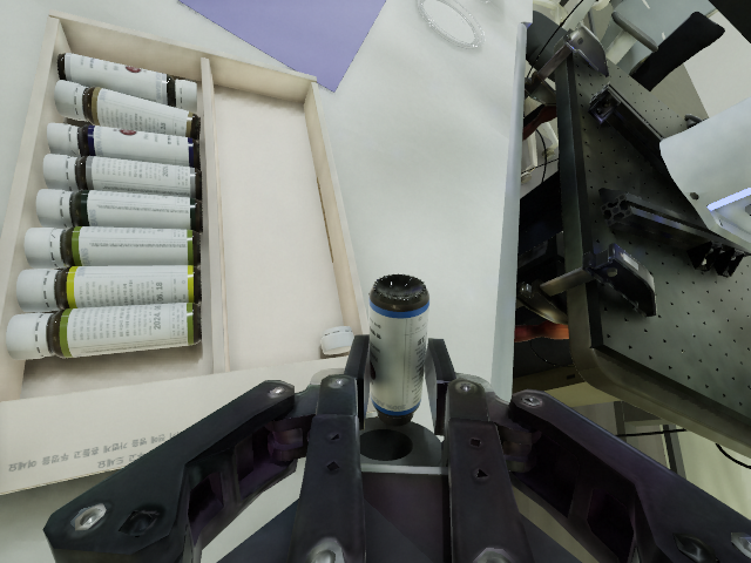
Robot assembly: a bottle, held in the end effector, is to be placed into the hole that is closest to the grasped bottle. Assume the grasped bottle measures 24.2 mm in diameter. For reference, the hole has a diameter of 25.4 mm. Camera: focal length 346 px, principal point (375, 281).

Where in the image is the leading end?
(395, 410)
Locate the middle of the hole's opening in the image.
(384, 443)
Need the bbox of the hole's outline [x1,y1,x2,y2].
[355, 429, 412, 460]
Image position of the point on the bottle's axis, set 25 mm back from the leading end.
(396, 372)
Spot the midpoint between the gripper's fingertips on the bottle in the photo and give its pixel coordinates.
(396, 356)
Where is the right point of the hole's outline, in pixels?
(413, 444)
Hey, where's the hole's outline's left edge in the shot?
(355, 442)
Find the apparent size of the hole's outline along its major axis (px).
58 px
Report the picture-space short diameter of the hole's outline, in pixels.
31 px
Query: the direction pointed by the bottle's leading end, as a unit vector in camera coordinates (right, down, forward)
[0.00, 0.87, 0.49]
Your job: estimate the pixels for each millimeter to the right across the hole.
2.3
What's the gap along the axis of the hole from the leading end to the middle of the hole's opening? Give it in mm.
7.3 mm
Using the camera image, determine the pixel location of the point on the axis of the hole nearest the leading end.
(384, 427)
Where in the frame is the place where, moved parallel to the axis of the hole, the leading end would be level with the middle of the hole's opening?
(395, 424)
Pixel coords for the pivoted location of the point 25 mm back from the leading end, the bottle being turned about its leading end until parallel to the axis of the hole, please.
(396, 360)
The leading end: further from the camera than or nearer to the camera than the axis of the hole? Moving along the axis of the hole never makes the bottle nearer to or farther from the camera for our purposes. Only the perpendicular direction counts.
further
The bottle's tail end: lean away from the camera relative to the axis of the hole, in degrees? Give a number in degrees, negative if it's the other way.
-25
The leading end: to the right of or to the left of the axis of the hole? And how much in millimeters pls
right, 5.0 mm
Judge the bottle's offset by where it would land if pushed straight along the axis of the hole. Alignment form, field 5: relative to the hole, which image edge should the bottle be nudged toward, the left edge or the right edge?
Left edge
